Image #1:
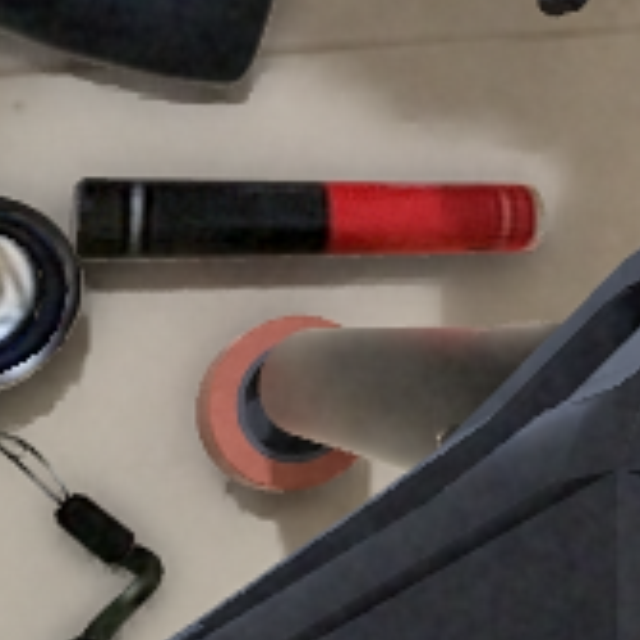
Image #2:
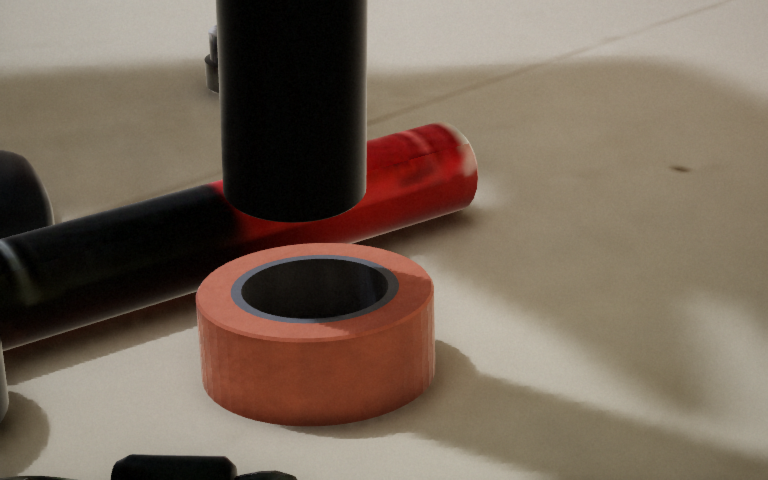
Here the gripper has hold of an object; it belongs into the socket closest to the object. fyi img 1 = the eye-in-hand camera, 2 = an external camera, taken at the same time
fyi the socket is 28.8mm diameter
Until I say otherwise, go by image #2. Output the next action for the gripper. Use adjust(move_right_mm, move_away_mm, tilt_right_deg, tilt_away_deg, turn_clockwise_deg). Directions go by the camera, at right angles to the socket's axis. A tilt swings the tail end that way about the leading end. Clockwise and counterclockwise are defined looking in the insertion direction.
adjust(3.0, -2.5, -2, 6, 0)
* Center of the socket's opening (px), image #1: (298, 400)
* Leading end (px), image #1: (313, 381)
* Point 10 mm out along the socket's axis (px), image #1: (308, 398)
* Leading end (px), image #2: (294, 190)
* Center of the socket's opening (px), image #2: (314, 287)
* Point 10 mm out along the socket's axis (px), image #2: (312, 240)
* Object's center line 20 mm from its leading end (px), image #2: (293, 95)
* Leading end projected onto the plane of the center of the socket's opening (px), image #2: (299, 283)
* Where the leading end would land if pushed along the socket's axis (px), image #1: (294, 387)

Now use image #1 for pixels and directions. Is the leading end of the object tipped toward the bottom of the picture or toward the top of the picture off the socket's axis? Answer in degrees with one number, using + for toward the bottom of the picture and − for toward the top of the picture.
-6.4

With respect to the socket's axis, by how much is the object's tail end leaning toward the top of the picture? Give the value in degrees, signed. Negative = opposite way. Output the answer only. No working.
-6.4

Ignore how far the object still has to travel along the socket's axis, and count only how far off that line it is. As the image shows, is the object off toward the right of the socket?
No

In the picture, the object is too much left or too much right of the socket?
Too much left
